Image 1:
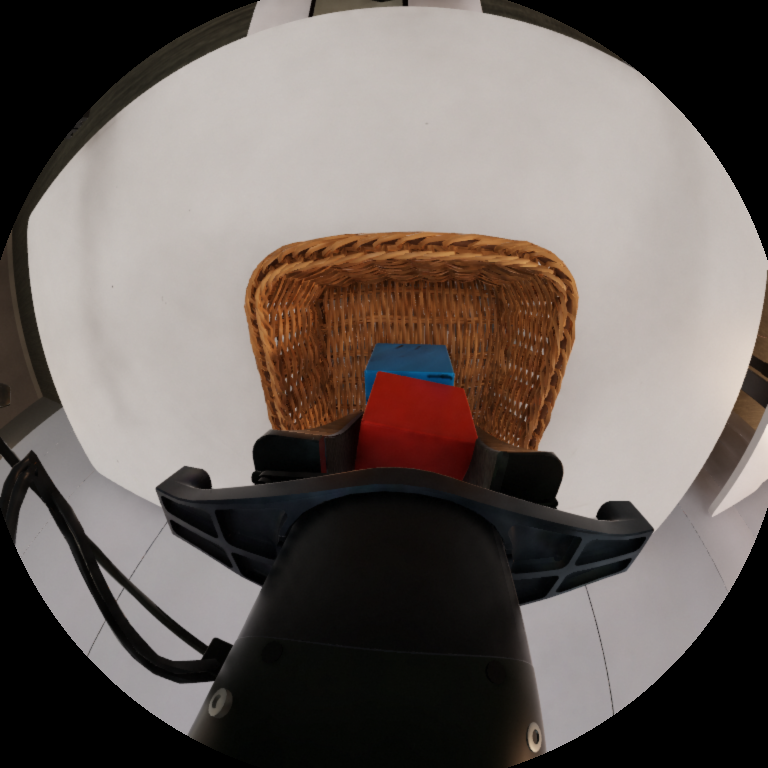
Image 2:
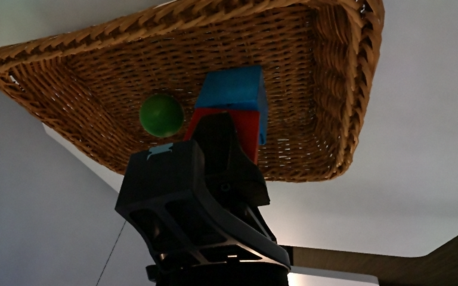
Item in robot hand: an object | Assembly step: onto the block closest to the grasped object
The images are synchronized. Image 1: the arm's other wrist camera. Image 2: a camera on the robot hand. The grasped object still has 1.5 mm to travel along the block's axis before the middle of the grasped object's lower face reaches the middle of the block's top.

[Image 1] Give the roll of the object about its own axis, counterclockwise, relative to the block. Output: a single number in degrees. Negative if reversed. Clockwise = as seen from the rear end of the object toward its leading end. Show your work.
Across its leading end, its midline runs from (371, 407) to (452, 423)
Matched to the block, that would run from (370, 414) to (453, 417)
So it's rolled about 11° clockwise
Answer: -11

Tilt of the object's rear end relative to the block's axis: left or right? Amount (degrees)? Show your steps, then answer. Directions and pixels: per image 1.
Leading end at (412, 416)
30 mm back along its center line: (410, 449)
If it were straight, that would be at (410, 448)
The difference has a component of 0.5 px left
At about 2.02 px/mm, that's 0.5 / 2.02 = 0.2 mm
Its rear end leans asin(0.2 / 30) = 0° that way
Answer: 0°

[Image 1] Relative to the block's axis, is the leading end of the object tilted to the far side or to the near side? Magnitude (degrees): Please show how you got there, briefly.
Leading end at (412, 416)
30 mm back along its center line: (410, 449)
If it were straight, that would be at (410, 448)
The difference has a component of 0.3 px to the far side
At about 1.54 px/mm, that's 0.3 / 1.54 = 0.2 mm
Its rear end leans asin(0.2 / 30) = 0° that way
Answer: 0°

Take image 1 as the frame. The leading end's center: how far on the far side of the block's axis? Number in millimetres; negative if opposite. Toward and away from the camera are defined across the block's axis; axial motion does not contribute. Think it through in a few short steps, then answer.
Image 1: leading end at (412, 416), block at (408, 411)
Image 2: leading end at (229, 130), block at (231, 127)
Let g be the gap along the axis, d the offset away from image 1's camera, and s the offset to the right in image 1
s ≈ 2.4 mm
In image 1 it looks 2.8 mm out along the axis: 0.53 g + 0.85 d - 0.01 s = 2.8
In image 2 it looks -1.3 mm across the axis (right is positive): -0.93 d + 0.37 s = -1.3
Solving: g = 1.6 mm, d = 2.4 mm
Answer: 2.4
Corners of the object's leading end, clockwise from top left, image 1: (377, 369), (464, 387), (440, 454), (365, 440)
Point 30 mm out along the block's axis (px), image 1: (406, 443)
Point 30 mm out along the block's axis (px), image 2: (225, 156)
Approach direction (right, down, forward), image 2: [0.16, -0.76, 0.63]
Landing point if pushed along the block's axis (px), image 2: (229, 129)
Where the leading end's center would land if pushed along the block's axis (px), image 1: (412, 414)
